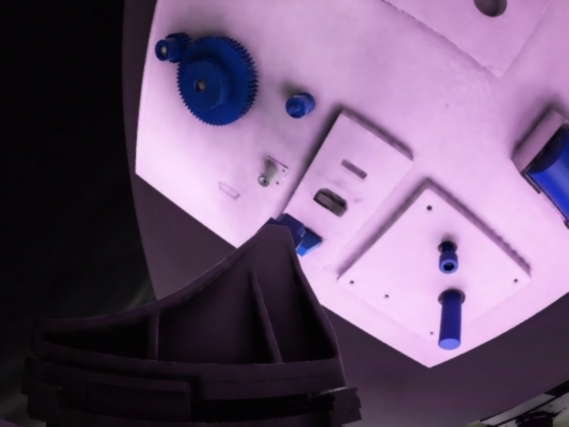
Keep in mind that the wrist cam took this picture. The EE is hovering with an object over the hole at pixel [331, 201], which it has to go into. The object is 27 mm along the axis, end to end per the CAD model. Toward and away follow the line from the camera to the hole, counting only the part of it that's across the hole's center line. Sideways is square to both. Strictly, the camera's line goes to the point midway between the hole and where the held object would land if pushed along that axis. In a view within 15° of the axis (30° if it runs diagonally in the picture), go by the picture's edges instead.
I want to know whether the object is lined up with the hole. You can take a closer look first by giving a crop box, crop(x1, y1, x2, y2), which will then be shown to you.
crop(260, 130, 370, 240)
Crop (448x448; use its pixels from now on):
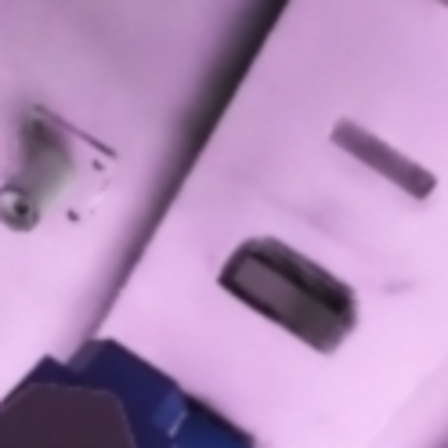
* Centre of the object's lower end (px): (133, 380)
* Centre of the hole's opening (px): (292, 291)
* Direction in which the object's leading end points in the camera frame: [0.46, -0.51, 0.73]
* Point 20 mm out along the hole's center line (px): (252, 361)
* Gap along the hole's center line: 33.0 mm
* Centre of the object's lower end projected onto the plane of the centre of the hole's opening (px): (213, 265)
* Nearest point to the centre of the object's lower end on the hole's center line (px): (222, 413)
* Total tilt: 3°
